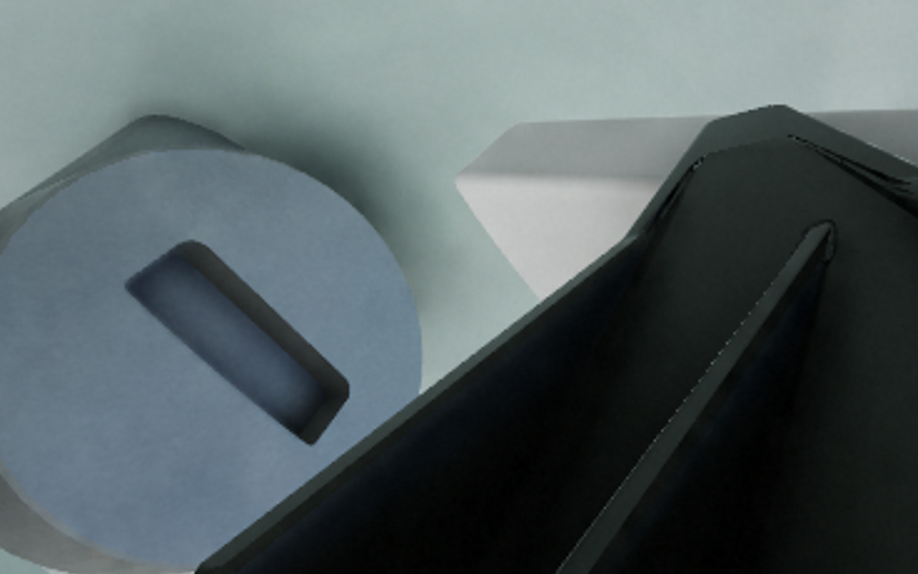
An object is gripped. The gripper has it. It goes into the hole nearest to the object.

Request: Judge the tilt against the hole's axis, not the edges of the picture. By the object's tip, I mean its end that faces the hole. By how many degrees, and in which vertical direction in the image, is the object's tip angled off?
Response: 15° up
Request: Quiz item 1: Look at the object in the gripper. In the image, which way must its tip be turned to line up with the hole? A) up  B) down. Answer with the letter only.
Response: B
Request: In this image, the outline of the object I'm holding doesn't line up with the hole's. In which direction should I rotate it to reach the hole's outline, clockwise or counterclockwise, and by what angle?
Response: Clockwise, 5°.
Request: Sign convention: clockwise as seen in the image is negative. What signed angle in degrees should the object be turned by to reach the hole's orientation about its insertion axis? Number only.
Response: -5
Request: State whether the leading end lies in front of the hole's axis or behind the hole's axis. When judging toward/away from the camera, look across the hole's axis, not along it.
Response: In front
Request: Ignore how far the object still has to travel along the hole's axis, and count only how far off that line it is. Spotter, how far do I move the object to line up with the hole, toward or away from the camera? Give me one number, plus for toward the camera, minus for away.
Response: -4.1 mm
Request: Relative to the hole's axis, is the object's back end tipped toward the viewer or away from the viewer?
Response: Toward
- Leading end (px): [555, 255]
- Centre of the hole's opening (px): [252, 344]
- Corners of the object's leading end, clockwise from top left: [445, 189], [512, 124], [639, 305], [593, 369]
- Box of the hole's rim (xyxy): [117, 230, 357, 450]
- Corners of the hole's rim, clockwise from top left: [117, 287], [191, 230], [357, 389], [309, 450]
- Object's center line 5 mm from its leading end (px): [573, 257]
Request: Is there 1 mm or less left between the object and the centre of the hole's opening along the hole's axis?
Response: No
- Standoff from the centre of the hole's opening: 9.72 cm
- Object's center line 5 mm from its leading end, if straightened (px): [576, 249]
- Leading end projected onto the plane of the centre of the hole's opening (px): [234, 346]
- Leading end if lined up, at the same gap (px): [569, 256]
